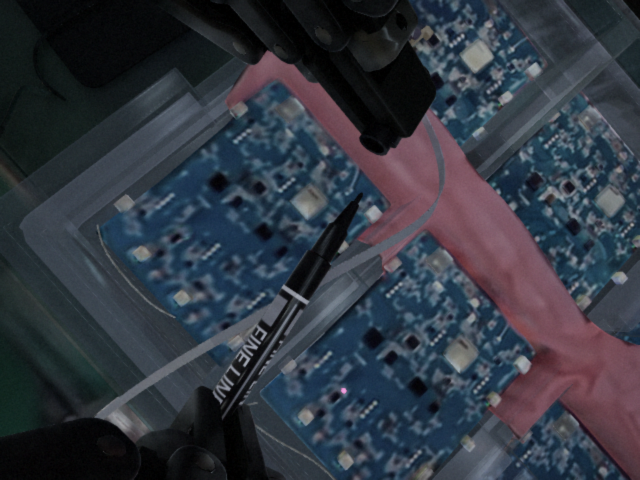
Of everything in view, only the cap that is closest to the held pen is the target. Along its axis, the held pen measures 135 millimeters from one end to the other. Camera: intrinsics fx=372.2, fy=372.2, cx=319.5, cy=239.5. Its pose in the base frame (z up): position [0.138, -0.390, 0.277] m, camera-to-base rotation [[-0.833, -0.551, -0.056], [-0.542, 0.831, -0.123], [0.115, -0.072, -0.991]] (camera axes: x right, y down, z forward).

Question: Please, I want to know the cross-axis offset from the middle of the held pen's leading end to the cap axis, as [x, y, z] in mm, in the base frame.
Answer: [5.8, -0.1, 1.5]

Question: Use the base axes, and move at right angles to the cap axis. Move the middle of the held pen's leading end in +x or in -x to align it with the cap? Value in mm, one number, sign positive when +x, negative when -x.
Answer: 5.8

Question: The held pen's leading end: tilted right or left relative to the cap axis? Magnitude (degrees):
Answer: right, 1 degree

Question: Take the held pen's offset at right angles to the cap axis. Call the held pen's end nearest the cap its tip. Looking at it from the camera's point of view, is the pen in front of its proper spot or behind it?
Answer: behind

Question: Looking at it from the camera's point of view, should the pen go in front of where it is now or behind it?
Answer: front

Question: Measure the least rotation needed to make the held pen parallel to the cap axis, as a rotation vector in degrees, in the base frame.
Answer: [1, 0, 1]

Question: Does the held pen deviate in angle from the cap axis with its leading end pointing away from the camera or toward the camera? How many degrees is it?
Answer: toward, 1 degree
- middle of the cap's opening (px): (373, 145)
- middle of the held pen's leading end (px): (362, 192)
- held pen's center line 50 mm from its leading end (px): (278, 319)
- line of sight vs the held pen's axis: 72 degrees
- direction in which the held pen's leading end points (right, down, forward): [0.55, -0.82, 0.14]
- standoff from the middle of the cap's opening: 15.6 mm
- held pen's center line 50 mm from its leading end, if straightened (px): (280, 320)
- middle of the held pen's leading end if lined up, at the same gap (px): (349, 182)
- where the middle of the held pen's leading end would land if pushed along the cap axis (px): (385, 156)
